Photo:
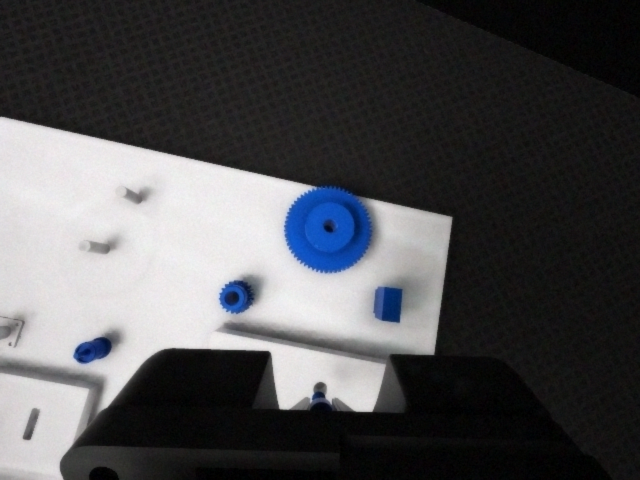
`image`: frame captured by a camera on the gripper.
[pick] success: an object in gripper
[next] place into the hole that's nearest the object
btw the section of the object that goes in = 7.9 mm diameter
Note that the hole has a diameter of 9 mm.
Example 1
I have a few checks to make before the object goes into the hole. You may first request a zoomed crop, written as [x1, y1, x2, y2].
[270, 340, 370, 440]
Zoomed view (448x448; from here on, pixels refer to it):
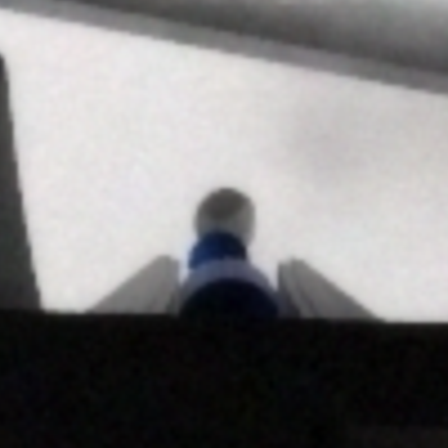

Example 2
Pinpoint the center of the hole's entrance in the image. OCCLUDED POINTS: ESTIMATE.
(226, 222)

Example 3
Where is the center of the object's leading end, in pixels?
(218, 263)

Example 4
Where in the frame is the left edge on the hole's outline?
(195, 230)

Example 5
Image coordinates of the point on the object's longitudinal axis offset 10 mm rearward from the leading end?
(222, 288)

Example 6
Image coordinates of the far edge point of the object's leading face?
(224, 297)

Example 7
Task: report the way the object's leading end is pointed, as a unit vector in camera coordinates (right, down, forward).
[-0.05, 0.24, 0.97]

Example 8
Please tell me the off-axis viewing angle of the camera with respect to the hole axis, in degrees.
20

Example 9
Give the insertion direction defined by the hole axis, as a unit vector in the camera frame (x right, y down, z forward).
[-0.08, 0.14, 0.99]

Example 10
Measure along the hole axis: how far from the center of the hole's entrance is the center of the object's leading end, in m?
0.019 m

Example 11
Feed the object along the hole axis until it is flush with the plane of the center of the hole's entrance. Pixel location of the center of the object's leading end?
(209, 210)

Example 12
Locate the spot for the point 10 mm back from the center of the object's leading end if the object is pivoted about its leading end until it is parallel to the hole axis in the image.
(224, 297)

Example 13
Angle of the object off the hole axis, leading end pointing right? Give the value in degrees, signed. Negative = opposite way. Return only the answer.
0

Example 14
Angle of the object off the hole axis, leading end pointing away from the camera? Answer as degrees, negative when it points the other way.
6

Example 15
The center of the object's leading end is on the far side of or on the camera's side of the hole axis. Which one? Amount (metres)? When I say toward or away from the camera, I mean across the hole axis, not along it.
0.002 m to the camera's side

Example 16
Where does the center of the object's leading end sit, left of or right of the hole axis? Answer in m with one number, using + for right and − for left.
-0.002

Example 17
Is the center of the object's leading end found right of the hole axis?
No
